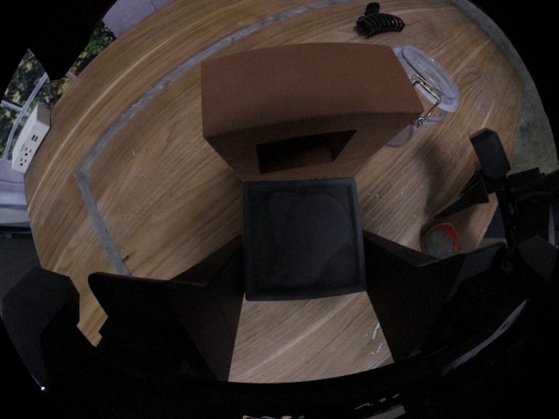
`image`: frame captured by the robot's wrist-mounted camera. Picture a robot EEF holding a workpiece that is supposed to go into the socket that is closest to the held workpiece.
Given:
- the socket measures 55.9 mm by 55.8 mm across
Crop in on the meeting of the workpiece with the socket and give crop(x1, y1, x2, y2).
crop(180, 110, 430, 360)
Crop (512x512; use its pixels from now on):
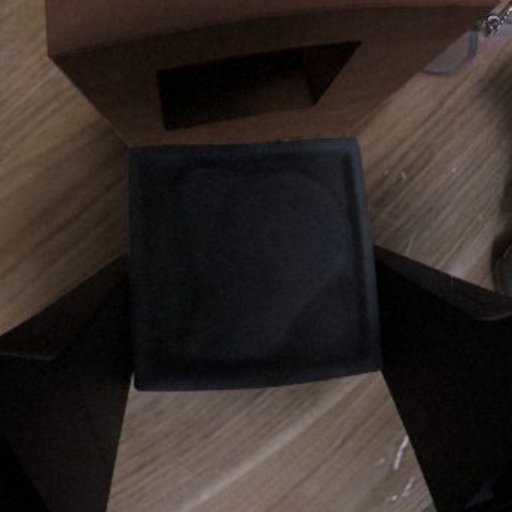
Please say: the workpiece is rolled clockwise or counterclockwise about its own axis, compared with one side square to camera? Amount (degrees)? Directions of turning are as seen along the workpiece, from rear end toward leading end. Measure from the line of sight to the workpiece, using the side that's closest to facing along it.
4.9 degrees clockwise
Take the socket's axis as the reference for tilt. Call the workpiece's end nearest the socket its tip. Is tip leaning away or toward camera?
away
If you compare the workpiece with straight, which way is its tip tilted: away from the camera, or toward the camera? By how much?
Away from the camera, 10.4 degrees
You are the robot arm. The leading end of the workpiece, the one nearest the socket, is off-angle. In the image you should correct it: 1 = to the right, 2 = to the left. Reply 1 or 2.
2
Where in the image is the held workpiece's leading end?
[239, 174]
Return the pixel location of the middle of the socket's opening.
[247, 92]
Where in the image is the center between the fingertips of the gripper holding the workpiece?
[238, 265]
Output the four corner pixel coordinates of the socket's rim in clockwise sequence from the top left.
[140, 73], [363, 40], [314, 106], [166, 132]
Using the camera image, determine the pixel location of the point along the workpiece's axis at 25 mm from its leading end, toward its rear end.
[244, 260]
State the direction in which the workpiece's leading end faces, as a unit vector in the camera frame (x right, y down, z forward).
[-0.05, -0.97, 0.25]
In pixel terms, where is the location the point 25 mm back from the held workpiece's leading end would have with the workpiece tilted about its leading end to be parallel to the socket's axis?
[255, 259]
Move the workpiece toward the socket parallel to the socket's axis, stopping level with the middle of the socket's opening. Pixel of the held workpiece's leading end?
[223, 96]
